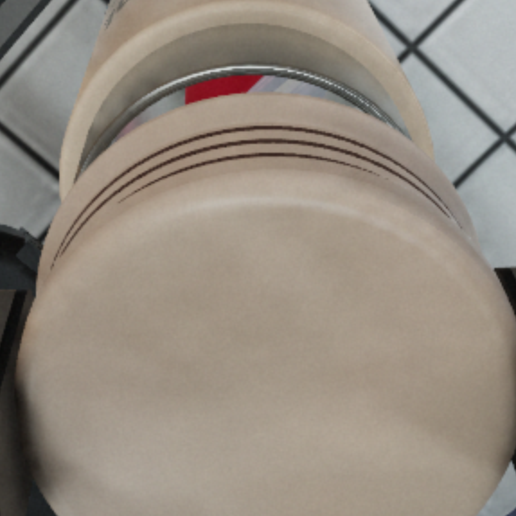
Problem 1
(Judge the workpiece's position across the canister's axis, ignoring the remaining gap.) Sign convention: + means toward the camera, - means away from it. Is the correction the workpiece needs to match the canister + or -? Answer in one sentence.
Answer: The correction is +.
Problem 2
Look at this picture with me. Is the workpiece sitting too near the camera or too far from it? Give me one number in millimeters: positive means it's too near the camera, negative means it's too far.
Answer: -4.5 mm
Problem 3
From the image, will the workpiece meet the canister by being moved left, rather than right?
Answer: Yes
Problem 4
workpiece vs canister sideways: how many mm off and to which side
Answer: 0.7 mm, right
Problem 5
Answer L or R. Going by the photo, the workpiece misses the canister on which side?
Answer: R
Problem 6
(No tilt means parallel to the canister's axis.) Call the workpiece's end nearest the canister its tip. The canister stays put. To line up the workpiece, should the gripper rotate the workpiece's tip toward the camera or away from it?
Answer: Rotate the tip 3.4° away from the camera.
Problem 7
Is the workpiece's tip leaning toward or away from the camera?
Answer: It's leaning toward the camera.
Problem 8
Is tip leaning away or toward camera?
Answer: toward
